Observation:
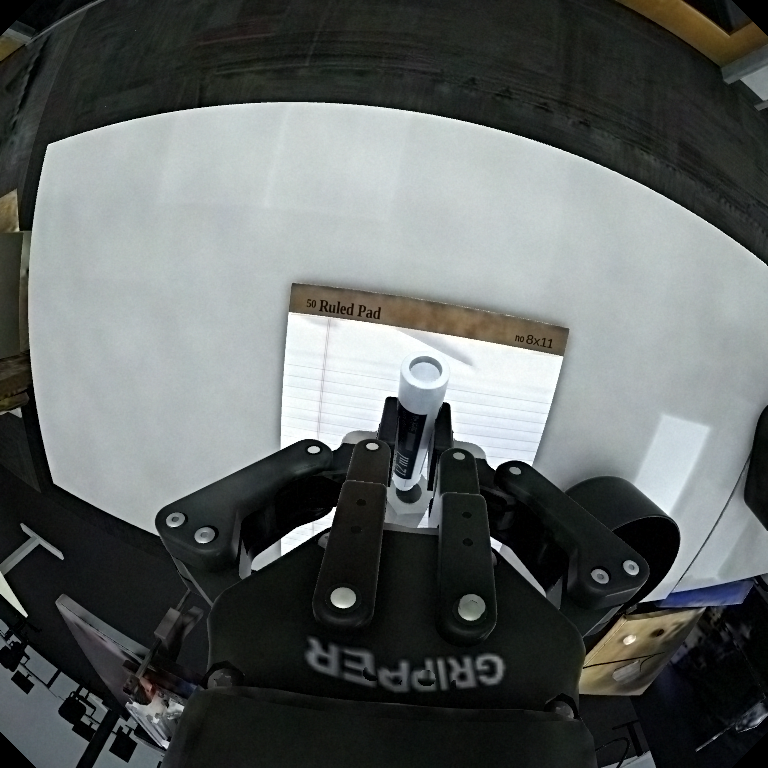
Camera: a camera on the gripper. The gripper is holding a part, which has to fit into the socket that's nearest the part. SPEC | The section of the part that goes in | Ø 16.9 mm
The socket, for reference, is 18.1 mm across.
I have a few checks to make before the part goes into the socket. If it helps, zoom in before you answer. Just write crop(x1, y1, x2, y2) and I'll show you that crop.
crop(320, 400, 500, 580)
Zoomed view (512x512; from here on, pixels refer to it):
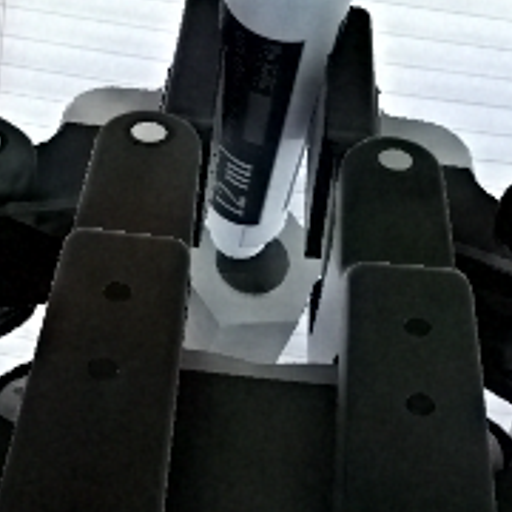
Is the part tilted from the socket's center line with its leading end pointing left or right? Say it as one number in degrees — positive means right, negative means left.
2.6
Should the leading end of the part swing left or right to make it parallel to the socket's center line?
left
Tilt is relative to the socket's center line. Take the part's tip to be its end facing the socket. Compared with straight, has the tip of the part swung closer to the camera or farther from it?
farther
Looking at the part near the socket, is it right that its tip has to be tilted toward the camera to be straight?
Yes
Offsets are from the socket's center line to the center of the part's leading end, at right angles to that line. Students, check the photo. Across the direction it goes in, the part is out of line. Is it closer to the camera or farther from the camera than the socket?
Closer
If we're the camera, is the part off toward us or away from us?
toward us
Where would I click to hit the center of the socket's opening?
(252, 260)
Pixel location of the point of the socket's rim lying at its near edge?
(241, 292)
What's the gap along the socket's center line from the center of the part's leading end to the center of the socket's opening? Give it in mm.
34.0 mm
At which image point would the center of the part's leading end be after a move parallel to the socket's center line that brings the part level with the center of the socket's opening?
(217, 295)
